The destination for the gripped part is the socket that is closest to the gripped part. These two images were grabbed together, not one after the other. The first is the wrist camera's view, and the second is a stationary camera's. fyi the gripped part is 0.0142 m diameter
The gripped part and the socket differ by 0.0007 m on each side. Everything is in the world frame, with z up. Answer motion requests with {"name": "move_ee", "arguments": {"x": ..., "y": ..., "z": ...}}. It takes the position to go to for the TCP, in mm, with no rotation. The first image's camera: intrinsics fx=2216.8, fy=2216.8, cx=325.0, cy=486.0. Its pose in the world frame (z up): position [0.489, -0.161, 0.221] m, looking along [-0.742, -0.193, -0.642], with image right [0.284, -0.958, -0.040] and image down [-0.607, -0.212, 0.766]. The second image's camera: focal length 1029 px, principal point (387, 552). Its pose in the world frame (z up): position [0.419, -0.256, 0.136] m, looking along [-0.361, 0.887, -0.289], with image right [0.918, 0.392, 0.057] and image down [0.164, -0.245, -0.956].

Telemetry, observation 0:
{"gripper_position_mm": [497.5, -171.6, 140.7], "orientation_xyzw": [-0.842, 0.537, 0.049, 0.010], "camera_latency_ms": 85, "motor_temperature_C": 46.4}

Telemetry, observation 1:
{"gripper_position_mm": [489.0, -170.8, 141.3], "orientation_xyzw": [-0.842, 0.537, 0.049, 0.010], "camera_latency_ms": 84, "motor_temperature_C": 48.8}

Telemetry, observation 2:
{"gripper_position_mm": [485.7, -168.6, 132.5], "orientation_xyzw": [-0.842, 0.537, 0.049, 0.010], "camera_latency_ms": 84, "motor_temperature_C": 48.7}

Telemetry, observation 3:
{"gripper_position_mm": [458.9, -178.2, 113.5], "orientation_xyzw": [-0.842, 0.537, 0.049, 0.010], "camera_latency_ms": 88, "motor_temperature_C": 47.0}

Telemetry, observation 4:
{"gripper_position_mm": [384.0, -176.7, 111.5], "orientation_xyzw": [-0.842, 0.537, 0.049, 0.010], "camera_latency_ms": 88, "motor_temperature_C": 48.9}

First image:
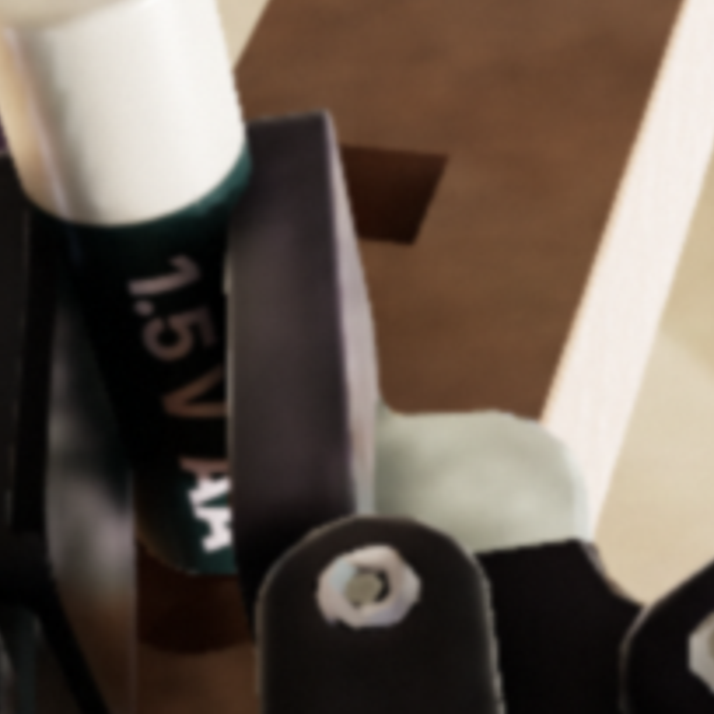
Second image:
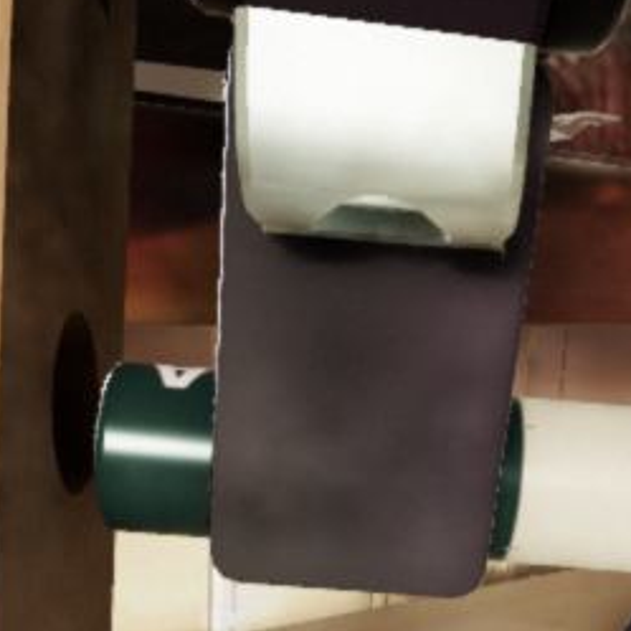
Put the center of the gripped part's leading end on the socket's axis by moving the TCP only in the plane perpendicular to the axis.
{"name": "move_ee", "arguments": {"x": 383.1, "y": -174.8, "z": 114.4}}
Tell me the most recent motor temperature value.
48.9 C
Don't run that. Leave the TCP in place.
{"name": "move_ee", "arguments": {"x": 384.0, "y": -176.7, "z": 111.5}}
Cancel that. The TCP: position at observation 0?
[497.5, -171.6, 140.7]
